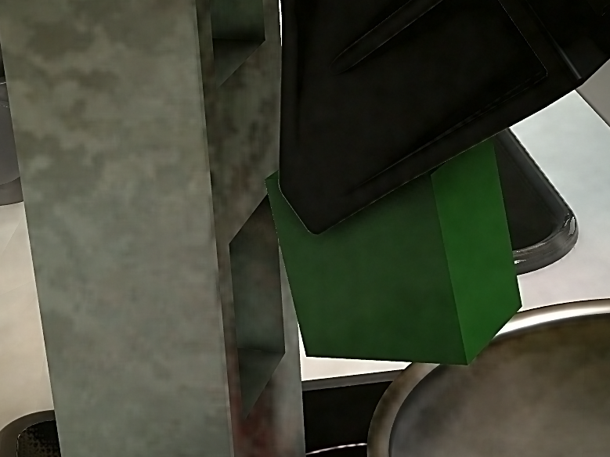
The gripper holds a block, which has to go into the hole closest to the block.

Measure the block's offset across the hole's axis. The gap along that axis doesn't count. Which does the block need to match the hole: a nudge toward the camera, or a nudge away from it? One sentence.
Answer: It needs a nudge away from the camera.

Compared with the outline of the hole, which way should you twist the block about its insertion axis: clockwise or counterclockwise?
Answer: Twist it counterclockwise.

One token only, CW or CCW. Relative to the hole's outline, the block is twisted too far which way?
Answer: CW

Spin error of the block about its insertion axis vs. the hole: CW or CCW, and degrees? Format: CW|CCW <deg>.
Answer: CW 2

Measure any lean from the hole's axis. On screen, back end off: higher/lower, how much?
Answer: Higher, 3°

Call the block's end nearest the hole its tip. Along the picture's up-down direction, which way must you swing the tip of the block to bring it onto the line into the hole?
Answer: Upward

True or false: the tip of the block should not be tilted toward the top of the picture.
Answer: False

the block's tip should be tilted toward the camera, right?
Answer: yes

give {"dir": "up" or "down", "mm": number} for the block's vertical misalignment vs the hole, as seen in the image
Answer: {"dir": "up", "mm": 14}
